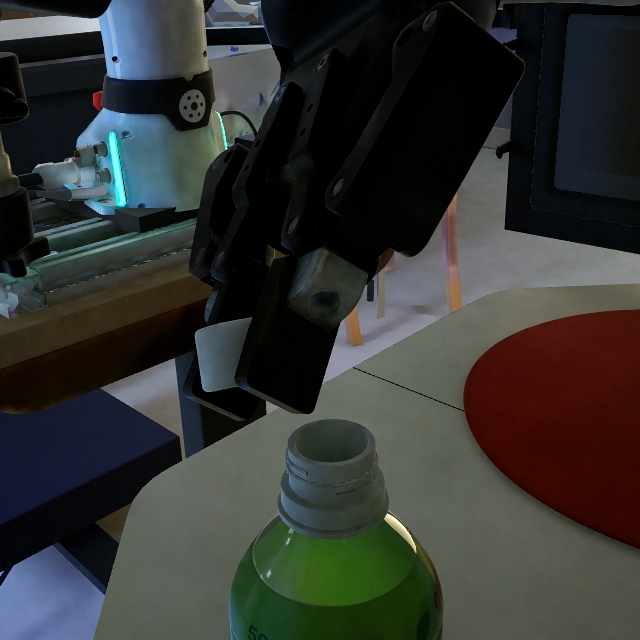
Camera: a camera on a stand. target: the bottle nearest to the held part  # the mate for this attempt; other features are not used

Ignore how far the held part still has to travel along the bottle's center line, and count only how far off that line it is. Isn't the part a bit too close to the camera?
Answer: No

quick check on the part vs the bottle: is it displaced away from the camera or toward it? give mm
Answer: away from the camera, 5.4 mm

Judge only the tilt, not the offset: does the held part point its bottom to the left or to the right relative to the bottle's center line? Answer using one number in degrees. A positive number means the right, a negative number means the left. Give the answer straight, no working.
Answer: 7

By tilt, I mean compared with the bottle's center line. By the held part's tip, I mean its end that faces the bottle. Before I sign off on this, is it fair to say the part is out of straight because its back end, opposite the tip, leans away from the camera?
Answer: Yes

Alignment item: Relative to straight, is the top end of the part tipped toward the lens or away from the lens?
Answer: The top end is tipped 29° away from the lens.

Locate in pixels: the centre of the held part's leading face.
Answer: (257, 383)

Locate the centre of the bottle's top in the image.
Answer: (331, 441)

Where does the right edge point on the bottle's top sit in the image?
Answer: (375, 438)

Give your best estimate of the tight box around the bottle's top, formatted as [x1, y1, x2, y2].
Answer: [287, 418, 375, 466]

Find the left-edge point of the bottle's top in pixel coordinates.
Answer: (286, 443)

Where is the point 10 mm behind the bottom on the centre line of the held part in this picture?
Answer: (251, 348)

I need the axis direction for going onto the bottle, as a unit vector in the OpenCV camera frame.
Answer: [0.03, 0.91, 0.41]

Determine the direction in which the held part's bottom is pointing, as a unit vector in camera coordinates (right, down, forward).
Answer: [0.17, 0.98, -0.08]

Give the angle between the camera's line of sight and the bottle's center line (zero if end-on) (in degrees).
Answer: 58°

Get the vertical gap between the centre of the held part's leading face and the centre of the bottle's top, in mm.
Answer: 16.6 mm

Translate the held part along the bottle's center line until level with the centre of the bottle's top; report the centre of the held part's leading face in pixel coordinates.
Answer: (260, 434)
